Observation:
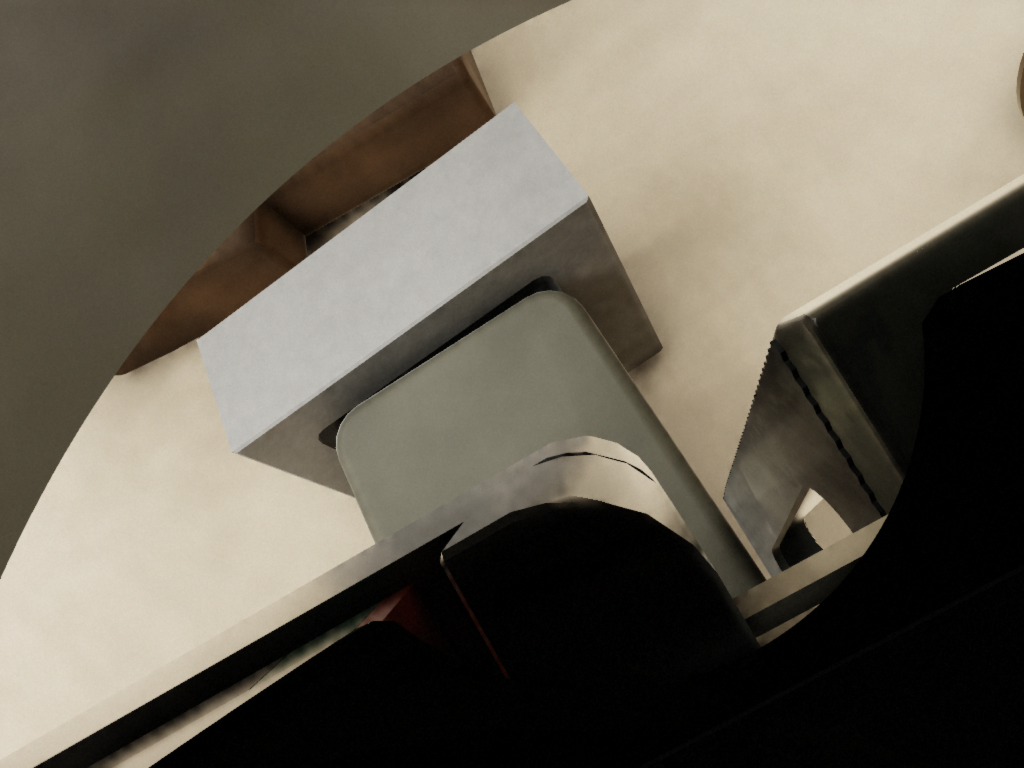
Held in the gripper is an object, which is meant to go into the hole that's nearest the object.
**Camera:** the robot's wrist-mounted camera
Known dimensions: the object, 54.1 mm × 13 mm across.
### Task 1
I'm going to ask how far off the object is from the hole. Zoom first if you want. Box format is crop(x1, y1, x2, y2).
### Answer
crop(220, 70, 760, 610)
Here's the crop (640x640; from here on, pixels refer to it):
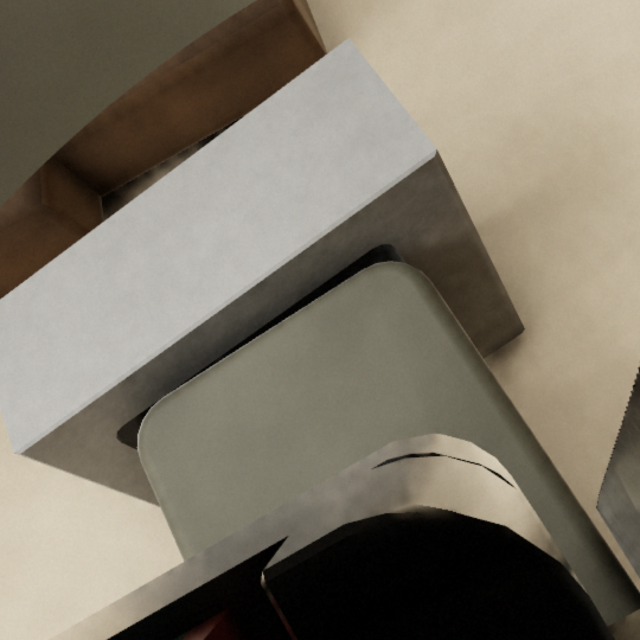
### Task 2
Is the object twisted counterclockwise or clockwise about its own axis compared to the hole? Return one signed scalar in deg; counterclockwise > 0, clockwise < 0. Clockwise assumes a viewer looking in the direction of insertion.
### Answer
-4
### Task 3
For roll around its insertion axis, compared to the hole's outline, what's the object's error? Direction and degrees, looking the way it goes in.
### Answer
Clockwise 4°
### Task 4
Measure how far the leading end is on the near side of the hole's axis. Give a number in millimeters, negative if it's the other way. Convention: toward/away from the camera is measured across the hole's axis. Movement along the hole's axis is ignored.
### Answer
7.1
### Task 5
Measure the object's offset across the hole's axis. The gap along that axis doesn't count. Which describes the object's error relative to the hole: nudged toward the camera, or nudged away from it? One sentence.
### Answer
It's nudged toward the camera.
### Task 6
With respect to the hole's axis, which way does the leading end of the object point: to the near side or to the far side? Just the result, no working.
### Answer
Near side
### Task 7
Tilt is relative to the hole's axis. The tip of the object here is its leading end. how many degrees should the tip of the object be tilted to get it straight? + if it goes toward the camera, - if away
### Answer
-5°
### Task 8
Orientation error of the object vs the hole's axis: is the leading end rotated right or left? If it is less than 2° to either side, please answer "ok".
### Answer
ok
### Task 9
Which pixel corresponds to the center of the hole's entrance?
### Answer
(267, 357)
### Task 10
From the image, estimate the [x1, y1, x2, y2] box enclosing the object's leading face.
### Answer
[142, 255, 396, 423]
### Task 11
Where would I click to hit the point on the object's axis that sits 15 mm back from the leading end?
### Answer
(311, 416)
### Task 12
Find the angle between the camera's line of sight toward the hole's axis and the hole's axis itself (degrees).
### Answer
57
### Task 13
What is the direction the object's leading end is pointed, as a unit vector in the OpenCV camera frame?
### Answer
[-0.46, -0.79, 0.41]
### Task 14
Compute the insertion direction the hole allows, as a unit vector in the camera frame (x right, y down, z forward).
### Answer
[-0.44, -0.75, 0.49]
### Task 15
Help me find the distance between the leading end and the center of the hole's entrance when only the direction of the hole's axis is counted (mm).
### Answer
2.5
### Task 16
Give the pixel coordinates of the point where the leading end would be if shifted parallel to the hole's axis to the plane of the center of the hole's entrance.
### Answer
(265, 332)
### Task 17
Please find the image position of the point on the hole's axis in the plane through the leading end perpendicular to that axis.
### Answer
(273, 368)
